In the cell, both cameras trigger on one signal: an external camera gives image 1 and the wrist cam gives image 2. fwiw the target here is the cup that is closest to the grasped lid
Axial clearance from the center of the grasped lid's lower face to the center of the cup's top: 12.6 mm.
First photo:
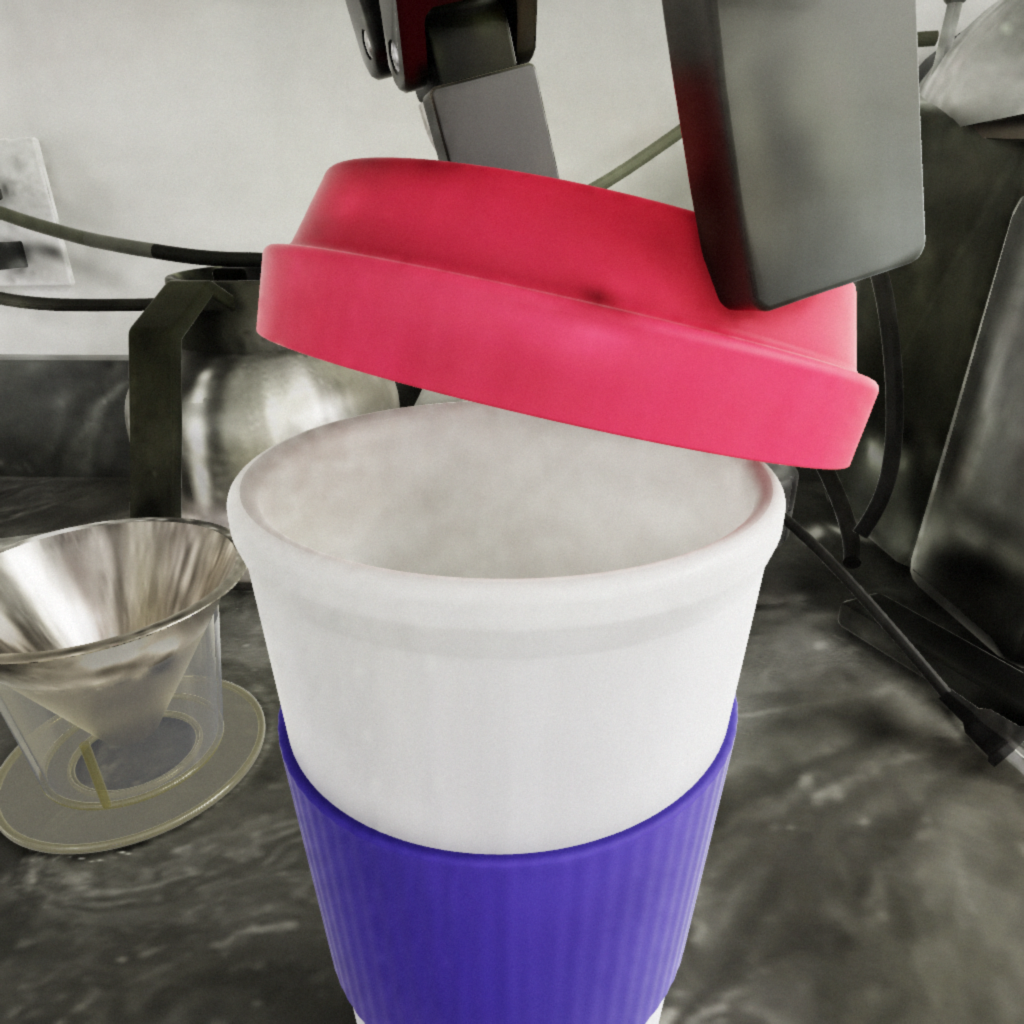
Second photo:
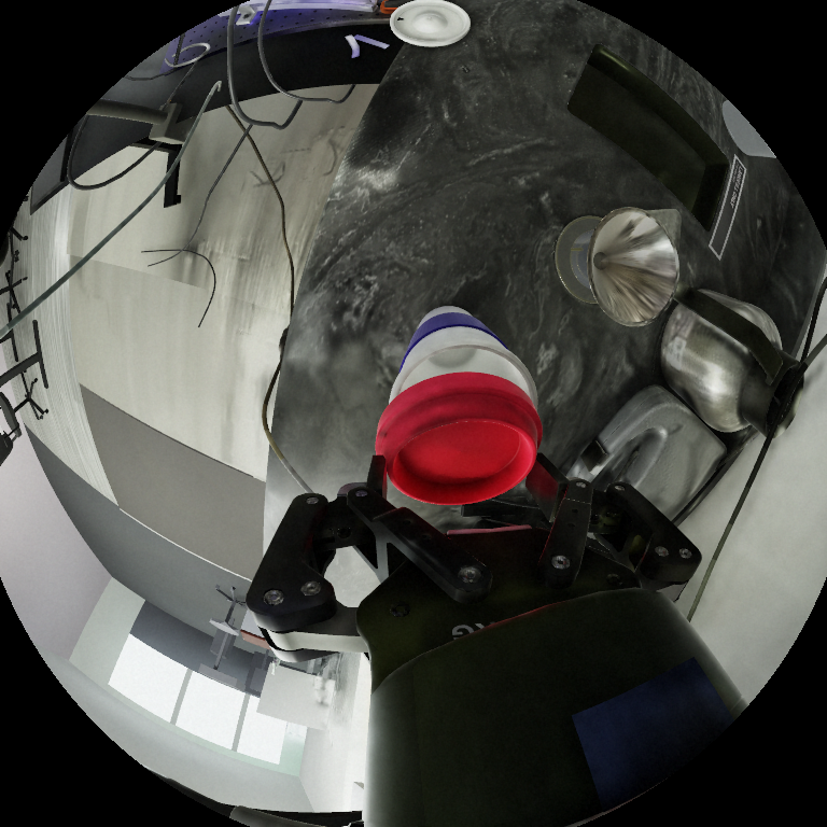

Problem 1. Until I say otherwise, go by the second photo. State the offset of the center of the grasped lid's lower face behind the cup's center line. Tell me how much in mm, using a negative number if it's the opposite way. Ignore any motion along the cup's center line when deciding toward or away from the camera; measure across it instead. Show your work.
The second photo: leading end at (458, 436), cup at (465, 415)
The first photo: leading end at (552, 390), cup at (506, 461)
Let g be the gap along the axis, d the offset away from the second photo's camera, and s the offset to the right in the second photo
s ≈ -5.7 mm
In the second photo it looks 10.8 mm out along the axis: 0.52 g + 0.85 d + 0.03 s = 10.8
In the first photo it looks 11.3 mm out along the axis: 0.95 g + 0.17 d + 0.27 s = 11.3
Solving: g = 12.6 mm, d = 5.2 mm
Final answer: 5.2
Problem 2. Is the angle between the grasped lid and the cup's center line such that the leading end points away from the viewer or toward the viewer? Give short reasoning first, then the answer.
If it were straight, the grasped lid would be seen about 35° from end-on
It's seen about 50° from end-on
Its tail end leans 50 - 35 = 15° away from the viewer, so its leading end points toward the viewer
Final answer: Toward
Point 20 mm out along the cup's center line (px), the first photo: (506, 341)
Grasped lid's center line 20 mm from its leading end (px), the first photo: (582, 261)
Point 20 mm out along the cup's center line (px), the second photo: (468, 434)
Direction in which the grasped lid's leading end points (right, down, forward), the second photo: [-0.02, -0.71, 0.71]
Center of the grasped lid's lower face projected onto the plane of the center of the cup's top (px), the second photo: (456, 423)
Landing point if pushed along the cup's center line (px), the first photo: (550, 465)
